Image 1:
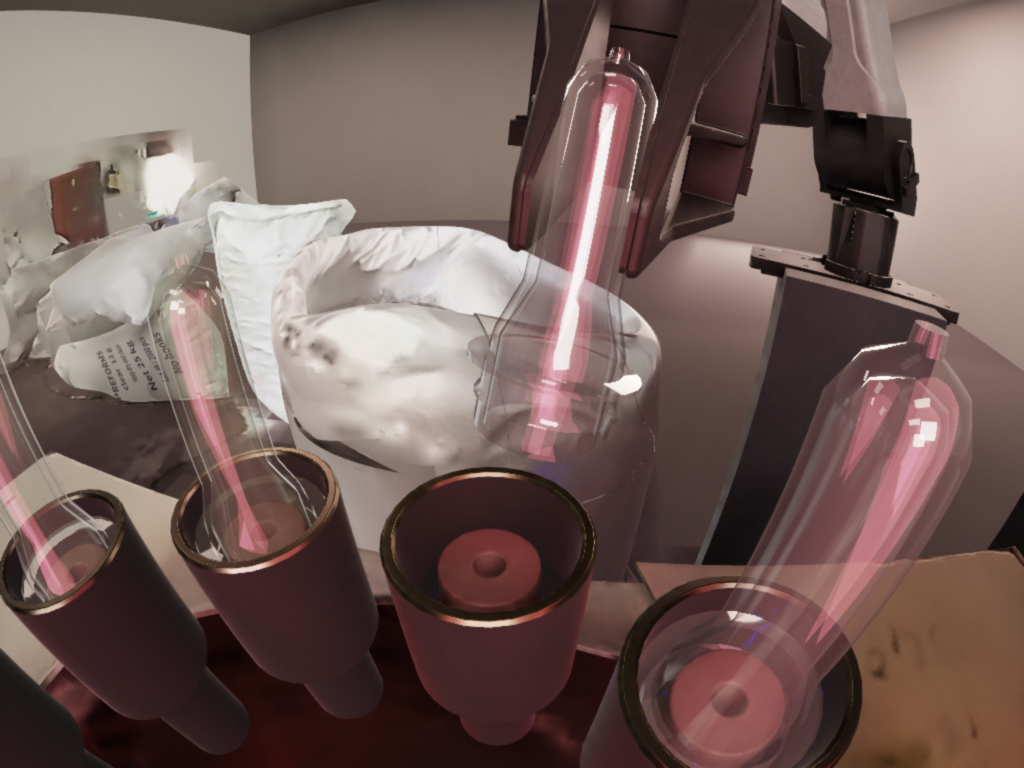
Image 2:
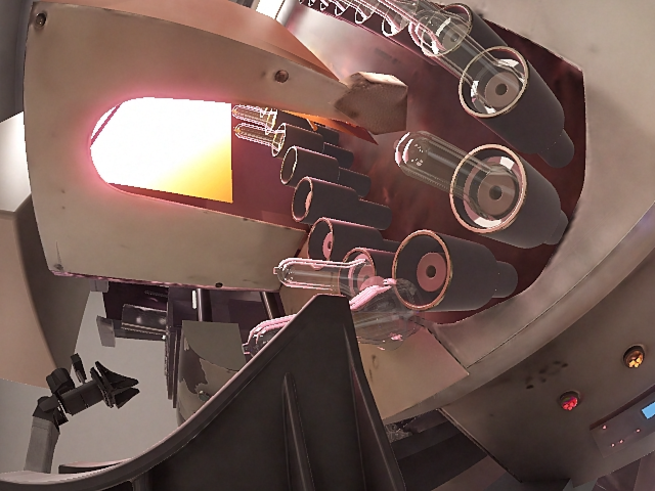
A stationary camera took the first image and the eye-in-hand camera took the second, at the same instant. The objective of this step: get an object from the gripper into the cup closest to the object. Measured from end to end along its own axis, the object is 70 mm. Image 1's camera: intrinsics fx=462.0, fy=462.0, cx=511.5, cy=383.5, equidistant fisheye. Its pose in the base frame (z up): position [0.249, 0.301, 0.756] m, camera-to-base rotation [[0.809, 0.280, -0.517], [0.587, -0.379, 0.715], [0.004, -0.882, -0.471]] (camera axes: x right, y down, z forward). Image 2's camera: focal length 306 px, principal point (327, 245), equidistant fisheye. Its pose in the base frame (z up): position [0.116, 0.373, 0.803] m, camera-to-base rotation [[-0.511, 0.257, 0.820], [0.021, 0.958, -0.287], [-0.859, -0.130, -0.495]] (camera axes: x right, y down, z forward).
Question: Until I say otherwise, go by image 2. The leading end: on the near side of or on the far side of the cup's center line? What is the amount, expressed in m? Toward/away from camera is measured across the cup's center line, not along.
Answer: Near side, 0.0043 m
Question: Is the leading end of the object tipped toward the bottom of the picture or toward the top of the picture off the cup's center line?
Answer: Up
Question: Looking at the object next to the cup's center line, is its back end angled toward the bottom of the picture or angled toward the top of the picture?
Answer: Down
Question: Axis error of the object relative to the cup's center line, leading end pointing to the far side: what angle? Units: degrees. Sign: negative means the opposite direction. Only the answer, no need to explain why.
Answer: -1.4
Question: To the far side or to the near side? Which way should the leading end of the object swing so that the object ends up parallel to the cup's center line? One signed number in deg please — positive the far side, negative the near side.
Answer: 1.4
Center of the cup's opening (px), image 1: (487, 532)
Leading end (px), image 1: (539, 428)
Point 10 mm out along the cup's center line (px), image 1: (486, 490)
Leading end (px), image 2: (403, 306)
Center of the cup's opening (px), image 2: (418, 270)
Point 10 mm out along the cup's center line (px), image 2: (404, 268)
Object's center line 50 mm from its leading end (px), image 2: (298, 336)
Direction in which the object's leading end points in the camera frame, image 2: [0.87, -0.11, 0.49]
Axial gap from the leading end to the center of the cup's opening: 0.0127 m
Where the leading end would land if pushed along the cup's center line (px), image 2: (423, 306)
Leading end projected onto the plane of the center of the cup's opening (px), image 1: (537, 480)
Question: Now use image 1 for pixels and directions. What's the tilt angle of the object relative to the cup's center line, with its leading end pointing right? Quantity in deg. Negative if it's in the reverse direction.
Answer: -10.7
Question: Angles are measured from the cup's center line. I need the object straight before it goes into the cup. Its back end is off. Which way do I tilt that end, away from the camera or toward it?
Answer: Toward the camera.
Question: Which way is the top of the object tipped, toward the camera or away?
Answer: away
